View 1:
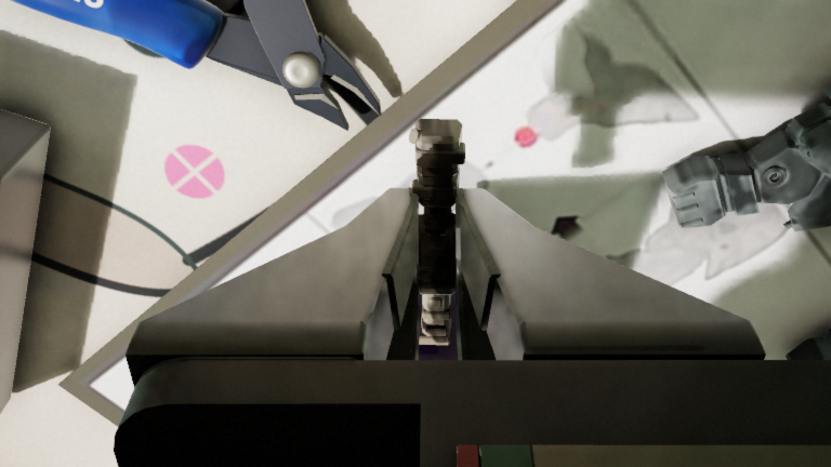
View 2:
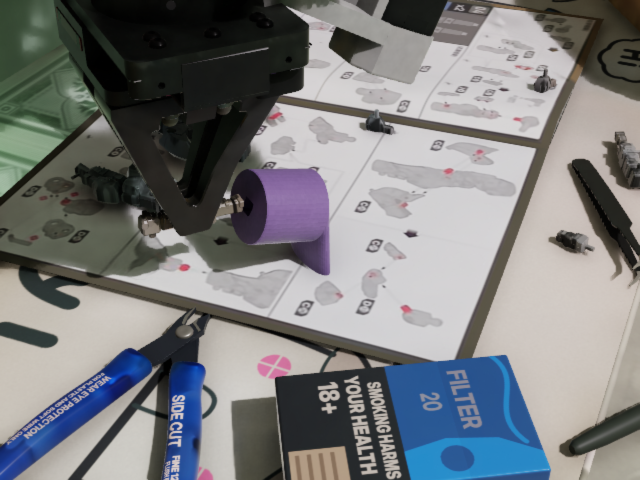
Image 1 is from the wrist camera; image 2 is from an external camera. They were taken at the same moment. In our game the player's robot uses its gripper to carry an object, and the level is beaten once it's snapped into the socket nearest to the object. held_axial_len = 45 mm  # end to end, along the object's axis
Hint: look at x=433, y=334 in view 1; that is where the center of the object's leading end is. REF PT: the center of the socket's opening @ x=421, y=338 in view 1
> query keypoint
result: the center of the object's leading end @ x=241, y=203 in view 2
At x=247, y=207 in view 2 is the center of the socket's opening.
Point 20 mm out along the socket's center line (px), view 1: x=414, y=275
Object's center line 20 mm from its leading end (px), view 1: x=434, y=251
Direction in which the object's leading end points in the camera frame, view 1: [0.01, 0.81, 0.59]
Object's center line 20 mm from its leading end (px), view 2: x=197, y=213
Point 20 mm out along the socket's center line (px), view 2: x=206, y=208
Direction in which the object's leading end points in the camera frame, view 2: [0.89, -0.22, 0.40]
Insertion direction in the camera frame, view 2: [0.83, -0.05, 0.56]
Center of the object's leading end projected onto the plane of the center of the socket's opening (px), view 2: x=245, y=203
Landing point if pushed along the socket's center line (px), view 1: x=434, y=340

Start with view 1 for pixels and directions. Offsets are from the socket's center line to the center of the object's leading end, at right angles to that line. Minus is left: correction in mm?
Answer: -2.4 mm

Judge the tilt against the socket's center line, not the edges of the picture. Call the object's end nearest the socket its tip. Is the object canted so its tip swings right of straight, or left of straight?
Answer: Left

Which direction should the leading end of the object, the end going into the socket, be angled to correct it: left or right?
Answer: right

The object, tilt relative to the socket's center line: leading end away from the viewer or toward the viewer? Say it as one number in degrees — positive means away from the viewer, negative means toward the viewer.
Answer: -13

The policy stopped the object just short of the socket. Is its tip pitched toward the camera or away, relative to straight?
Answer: Its tip is pitched toward the camera.

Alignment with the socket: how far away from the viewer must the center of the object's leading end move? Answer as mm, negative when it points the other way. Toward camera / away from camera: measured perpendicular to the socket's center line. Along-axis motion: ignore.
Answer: 0.7

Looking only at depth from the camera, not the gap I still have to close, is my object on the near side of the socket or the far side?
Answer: It's on the near side.
